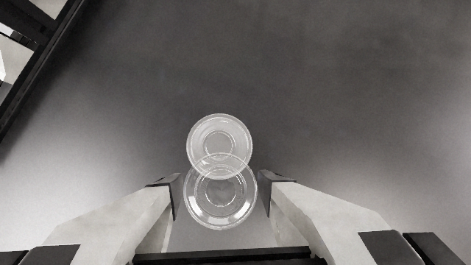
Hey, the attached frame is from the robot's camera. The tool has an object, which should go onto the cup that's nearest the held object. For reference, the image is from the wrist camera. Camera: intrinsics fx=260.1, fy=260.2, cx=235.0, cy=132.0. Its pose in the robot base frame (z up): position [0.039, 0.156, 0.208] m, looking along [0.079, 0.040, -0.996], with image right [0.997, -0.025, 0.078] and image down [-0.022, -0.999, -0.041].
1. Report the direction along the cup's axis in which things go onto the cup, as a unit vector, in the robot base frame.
[0.00, 0.00, -1.00]
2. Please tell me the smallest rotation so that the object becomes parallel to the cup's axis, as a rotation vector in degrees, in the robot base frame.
[8, 1, 0]
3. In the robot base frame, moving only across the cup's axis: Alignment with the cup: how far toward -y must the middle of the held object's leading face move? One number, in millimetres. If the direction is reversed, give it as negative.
-27.9
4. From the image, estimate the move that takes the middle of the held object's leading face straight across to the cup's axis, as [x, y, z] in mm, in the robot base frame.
[0.2, 27.9, 0.0]
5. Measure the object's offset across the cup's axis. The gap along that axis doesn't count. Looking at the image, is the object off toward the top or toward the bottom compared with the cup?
It's off toward the bottom of the image.
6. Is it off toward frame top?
No
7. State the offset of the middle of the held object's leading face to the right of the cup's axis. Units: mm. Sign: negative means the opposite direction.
0.5
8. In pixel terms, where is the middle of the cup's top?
[219, 146]
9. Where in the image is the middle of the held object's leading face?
[220, 190]
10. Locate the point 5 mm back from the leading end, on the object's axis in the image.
[220, 190]
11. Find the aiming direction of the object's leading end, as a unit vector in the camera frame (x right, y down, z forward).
[-0.06, 0.18, 0.98]
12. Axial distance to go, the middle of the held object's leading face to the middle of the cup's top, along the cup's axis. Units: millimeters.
Hard to tell when looking along the axis: about 0 to 18 mm. A side view would settle it.
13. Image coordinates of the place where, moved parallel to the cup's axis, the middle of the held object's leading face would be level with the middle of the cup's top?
[220, 188]
